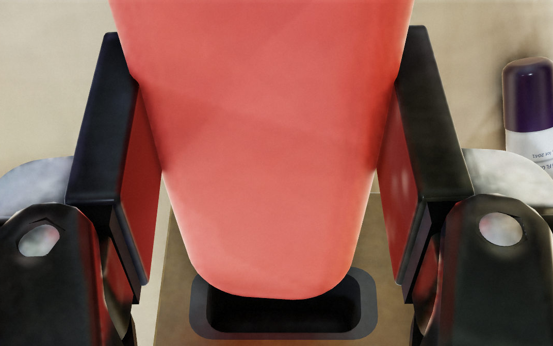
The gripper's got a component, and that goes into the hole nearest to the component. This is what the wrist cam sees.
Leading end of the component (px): (272, 275)
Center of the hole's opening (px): (284, 301)
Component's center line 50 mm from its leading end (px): (266, 130)
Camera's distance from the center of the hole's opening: 15.1 cm
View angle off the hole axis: 34°

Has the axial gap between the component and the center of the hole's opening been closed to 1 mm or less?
No
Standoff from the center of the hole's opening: 7 mm
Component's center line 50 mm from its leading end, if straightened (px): (281, 112)
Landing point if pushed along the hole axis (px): (271, 291)

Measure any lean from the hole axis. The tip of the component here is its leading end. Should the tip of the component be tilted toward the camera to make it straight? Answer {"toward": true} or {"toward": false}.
{"toward": true}

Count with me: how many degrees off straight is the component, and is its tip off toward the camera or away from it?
6 degrees, away from the camera.

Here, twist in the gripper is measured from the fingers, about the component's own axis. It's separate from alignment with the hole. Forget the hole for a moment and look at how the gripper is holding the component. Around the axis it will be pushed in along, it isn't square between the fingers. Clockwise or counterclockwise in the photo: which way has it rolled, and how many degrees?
clockwise, 5 degrees

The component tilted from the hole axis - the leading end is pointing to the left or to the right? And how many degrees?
Right, 3°

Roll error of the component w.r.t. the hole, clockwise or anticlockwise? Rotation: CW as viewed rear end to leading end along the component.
Clockwise

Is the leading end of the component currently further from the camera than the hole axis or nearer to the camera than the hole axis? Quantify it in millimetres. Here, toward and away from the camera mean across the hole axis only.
Further, 3 mm

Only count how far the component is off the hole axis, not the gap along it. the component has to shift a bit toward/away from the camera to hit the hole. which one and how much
toward, 3 mm
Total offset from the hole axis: 4 mm
